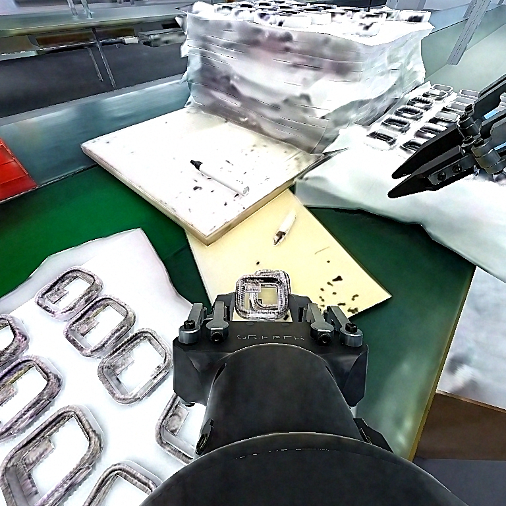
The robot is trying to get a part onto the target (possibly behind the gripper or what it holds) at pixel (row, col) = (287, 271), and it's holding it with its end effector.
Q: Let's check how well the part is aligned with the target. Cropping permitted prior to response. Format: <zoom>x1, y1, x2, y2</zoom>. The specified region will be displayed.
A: <zoom>200, 240, 340, 380</zoom>
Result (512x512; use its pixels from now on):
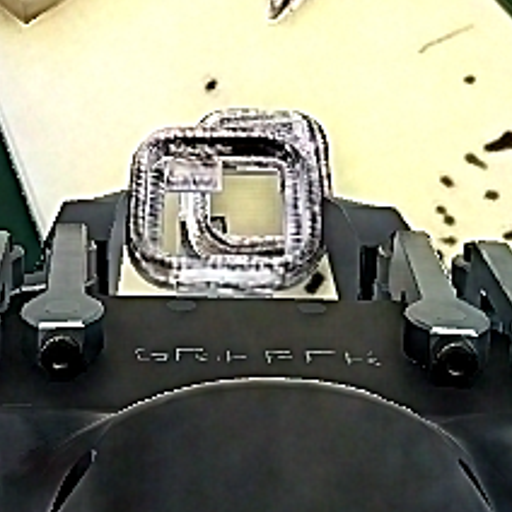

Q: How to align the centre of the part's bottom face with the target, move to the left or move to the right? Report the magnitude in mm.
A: right, 9.3 mm

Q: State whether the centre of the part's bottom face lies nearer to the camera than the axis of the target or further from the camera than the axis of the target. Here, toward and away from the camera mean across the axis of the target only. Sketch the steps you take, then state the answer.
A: Leading end at (223, 215), target at (261, 173)
Gap along the axis ≈ 16.6 mm
Pushed straight on, it lands at (221, 245)
Its miss has a component of 75.9 px nearer to the camera
Scale that way ≈ 3.06 px/mm
Offset = 75.9 / 3.06 = 24.8 mm
=> nearer
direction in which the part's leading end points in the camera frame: [-0.02, 0.63, 0.78]
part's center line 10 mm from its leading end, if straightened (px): (225, 195)
